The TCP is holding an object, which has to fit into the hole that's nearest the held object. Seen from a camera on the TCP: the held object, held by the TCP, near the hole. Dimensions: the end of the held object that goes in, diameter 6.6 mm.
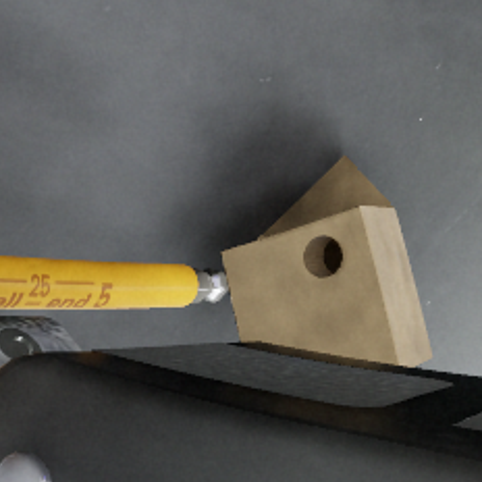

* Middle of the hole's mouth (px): [322, 256]
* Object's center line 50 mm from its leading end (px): [24, 283]

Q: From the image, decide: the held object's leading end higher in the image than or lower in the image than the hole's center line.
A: Lower

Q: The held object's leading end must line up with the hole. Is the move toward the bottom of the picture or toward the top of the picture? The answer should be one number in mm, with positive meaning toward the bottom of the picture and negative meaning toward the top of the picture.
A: -4
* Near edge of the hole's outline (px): [342, 254]
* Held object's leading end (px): [217, 285]
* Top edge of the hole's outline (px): [321, 235]

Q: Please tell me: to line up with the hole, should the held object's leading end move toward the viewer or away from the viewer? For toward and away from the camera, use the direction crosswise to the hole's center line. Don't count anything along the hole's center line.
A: Toward

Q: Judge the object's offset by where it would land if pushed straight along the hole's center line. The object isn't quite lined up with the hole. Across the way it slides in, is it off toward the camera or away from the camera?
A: away

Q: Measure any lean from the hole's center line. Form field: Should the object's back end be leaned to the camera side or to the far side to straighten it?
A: The back end should be leaned 4° to the camera side.

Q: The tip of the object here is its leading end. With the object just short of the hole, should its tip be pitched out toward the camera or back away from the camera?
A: Back away from the camera
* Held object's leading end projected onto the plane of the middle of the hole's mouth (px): [287, 279]

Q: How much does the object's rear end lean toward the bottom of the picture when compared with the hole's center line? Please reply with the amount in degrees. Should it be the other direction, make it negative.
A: -2
